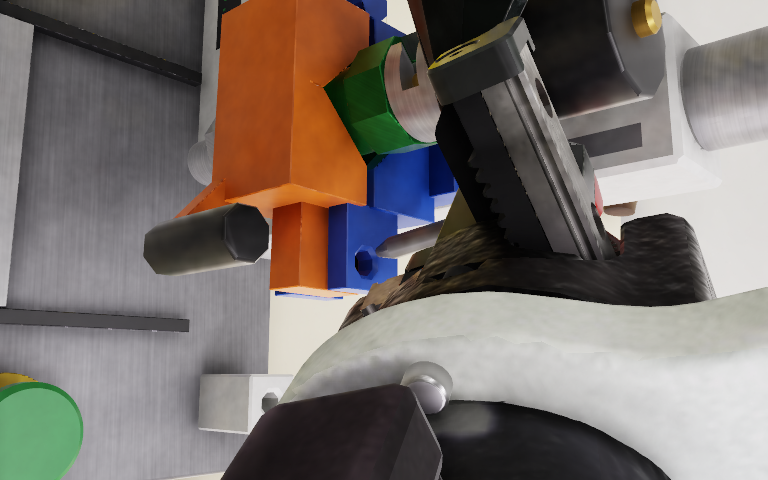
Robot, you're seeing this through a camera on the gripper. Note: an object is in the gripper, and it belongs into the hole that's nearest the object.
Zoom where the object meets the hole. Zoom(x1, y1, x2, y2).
zoom(340, 180, 450, 290)
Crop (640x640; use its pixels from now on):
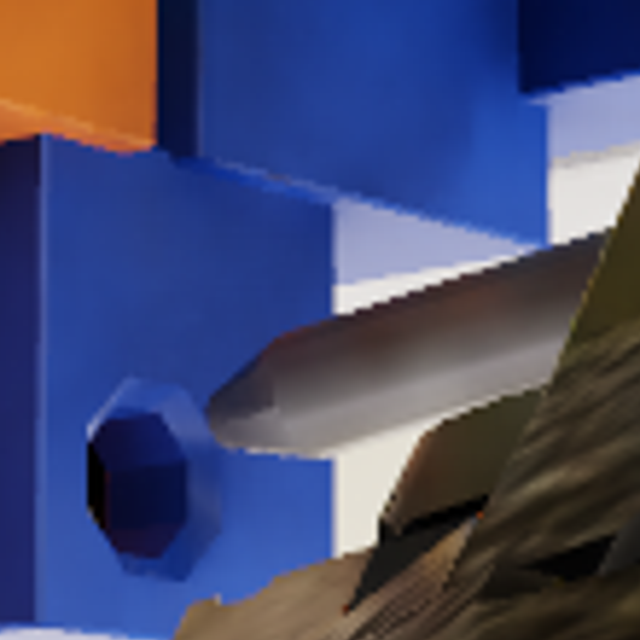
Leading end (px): [215, 423]
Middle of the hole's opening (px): [155, 480]
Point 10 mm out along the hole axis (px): [309, 458]
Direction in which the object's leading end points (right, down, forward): [-0.86, 0.28, 0.44]
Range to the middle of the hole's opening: 19.9 cm
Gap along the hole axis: 2 mm
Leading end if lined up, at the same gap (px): [190, 475]

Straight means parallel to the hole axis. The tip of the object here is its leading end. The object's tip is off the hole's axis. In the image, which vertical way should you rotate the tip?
Up

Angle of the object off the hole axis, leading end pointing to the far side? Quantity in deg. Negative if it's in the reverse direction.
-14

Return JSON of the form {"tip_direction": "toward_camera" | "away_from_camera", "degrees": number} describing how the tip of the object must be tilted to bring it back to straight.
{"tip_direction": "away_from_camera", "degrees": 14}

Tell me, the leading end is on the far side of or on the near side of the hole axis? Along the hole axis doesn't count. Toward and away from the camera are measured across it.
Far side

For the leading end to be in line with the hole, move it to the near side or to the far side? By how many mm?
2 mm to the near side

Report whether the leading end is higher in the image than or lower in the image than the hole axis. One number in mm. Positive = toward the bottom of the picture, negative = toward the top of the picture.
-2

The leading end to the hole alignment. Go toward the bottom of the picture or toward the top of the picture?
Down
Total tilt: 16°
